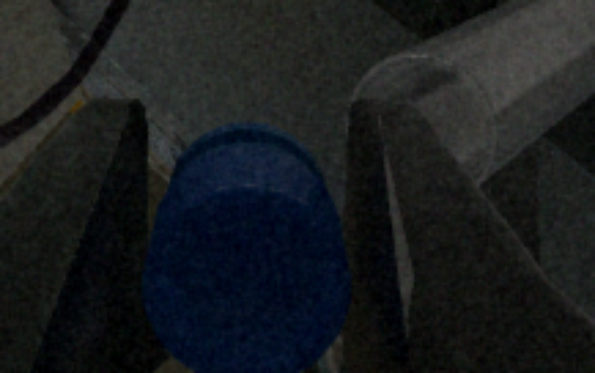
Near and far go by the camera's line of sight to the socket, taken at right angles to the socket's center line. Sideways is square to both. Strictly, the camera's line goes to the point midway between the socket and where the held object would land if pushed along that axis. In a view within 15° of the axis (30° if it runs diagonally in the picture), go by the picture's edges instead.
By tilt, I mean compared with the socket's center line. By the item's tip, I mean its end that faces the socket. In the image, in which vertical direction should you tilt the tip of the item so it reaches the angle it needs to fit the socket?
Down
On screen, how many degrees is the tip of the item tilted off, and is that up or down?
18°, up
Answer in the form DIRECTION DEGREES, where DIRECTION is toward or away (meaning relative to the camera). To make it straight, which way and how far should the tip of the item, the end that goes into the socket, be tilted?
toward 14
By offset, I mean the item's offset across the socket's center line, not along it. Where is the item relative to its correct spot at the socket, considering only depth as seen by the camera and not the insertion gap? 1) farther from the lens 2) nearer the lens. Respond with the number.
1
